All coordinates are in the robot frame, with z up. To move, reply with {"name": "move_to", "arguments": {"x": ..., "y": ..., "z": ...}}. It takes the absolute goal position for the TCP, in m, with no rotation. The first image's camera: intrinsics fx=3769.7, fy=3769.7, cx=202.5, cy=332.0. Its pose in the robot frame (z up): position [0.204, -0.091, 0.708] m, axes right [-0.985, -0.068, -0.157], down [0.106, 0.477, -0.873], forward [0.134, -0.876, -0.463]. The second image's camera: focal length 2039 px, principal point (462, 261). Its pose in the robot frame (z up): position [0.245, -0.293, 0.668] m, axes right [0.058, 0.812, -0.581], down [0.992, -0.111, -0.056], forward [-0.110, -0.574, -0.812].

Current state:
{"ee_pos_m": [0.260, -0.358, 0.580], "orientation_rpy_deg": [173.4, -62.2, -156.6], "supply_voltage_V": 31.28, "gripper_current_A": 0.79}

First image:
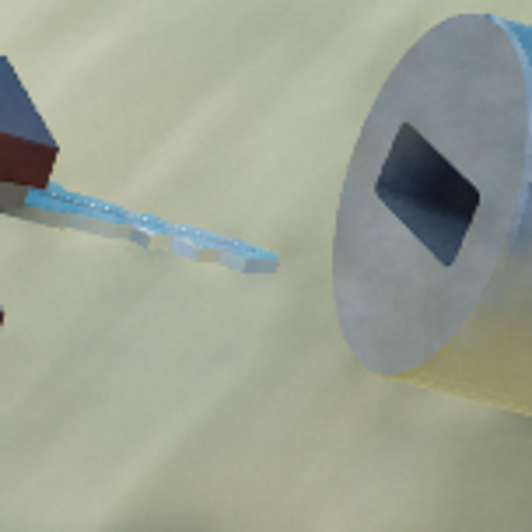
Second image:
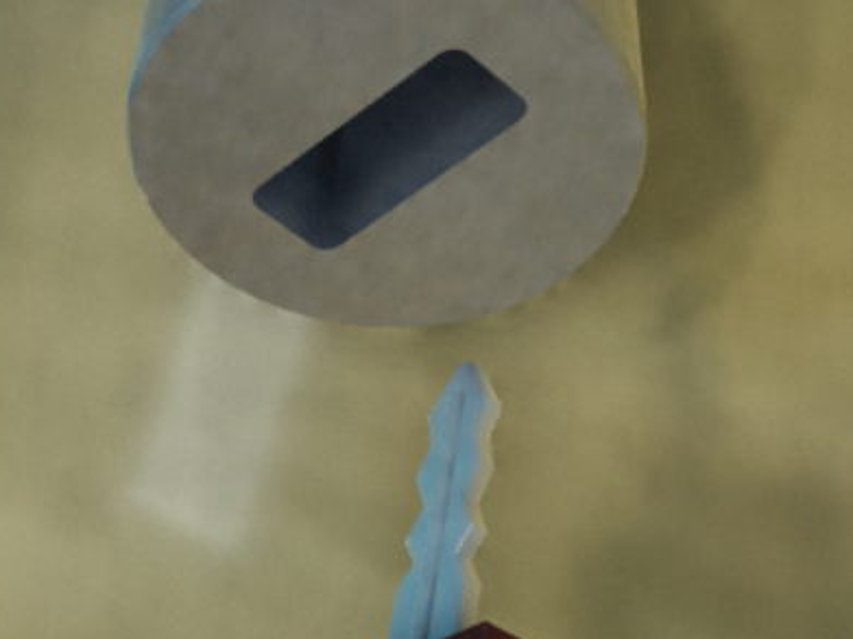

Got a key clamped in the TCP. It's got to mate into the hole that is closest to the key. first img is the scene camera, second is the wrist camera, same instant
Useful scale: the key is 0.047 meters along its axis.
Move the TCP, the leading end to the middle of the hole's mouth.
{"name": "move_to", "arguments": {"x": 0.247, "y": -0.360, "z": 0.584}}
